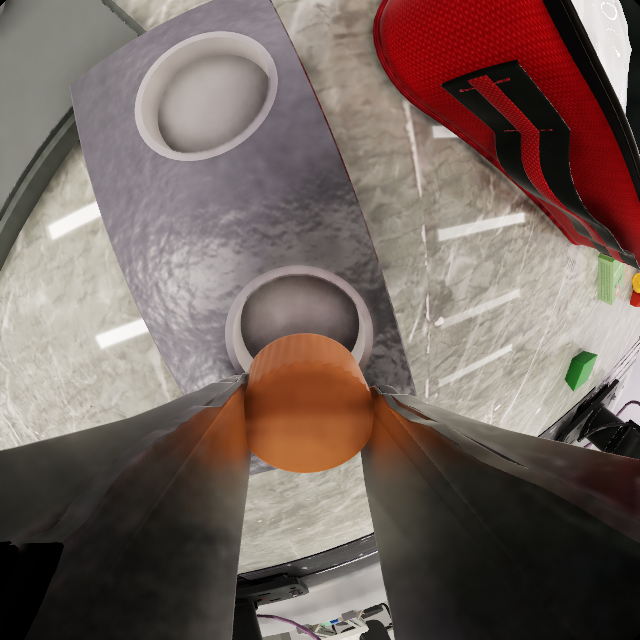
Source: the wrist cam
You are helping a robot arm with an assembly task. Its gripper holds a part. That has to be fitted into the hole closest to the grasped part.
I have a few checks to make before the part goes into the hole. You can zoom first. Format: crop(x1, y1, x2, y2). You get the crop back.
crop(130, 230, 450, 550)
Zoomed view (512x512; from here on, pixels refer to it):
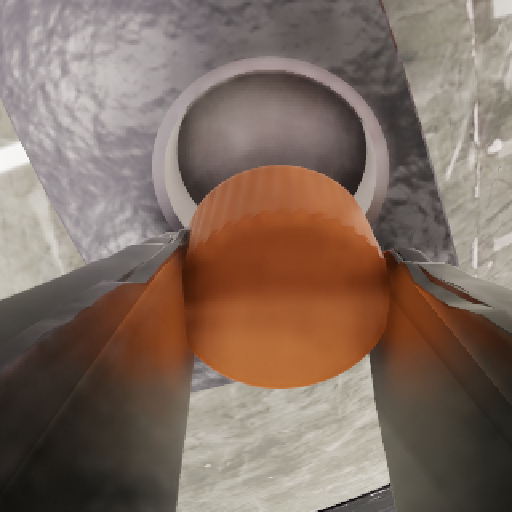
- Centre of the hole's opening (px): [269, 177]
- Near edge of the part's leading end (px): [282, 165]
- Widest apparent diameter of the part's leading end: 186 px
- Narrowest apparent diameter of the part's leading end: 161 px
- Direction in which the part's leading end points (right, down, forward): [-0.10, -0.29, 0.95]
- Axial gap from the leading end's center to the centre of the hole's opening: 2.0 mm
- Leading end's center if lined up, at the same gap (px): [269, 182]
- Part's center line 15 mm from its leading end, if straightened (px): [278, 314]
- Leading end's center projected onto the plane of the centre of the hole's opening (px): [278, 247]

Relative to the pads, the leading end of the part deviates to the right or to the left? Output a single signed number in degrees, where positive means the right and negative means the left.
-1

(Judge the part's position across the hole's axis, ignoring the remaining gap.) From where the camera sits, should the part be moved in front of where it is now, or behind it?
in front

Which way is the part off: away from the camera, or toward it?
away

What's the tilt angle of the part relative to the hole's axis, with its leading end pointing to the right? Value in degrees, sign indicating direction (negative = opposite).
-3
